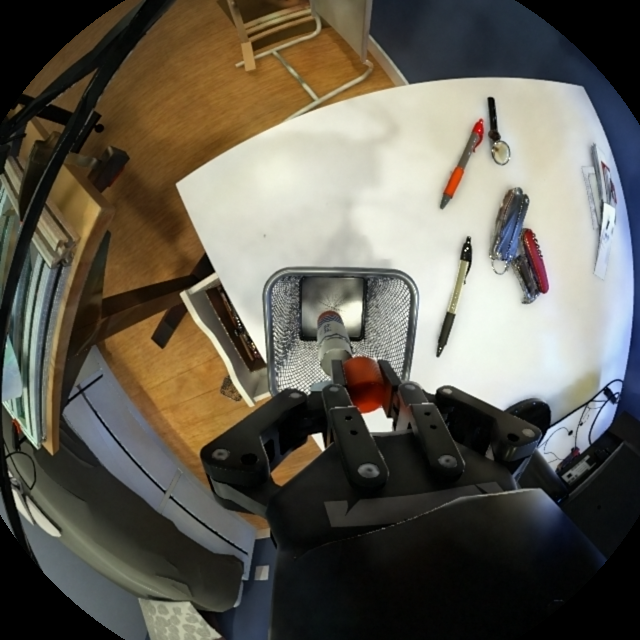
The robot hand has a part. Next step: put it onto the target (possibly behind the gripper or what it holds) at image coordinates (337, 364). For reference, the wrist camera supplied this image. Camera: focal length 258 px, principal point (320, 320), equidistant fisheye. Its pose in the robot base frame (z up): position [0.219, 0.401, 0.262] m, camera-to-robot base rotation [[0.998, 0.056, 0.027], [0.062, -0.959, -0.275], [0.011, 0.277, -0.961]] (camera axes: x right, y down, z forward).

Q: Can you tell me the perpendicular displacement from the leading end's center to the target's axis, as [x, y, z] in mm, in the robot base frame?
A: [-13.6, -0.2, 0.0]
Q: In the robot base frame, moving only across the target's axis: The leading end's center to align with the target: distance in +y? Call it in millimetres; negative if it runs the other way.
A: 0
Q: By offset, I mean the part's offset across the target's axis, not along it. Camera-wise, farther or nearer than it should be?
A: Farther
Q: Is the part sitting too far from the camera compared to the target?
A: Yes
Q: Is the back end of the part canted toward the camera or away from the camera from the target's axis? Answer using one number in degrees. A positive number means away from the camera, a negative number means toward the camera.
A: +10
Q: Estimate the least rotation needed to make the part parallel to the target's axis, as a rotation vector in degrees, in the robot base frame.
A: [-10, 0, 0]
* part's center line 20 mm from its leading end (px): (363, 393)
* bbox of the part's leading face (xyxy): [338, 355, 379, 388]
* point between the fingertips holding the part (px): (358, 374)
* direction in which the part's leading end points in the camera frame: [-0.01, -0.44, 0.90]
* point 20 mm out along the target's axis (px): (339, 378)
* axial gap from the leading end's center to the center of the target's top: 13 mm
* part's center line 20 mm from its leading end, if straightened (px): (364, 389)
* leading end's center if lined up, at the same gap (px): (338, 372)
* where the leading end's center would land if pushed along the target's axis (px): (356, 364)
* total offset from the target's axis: 14 mm
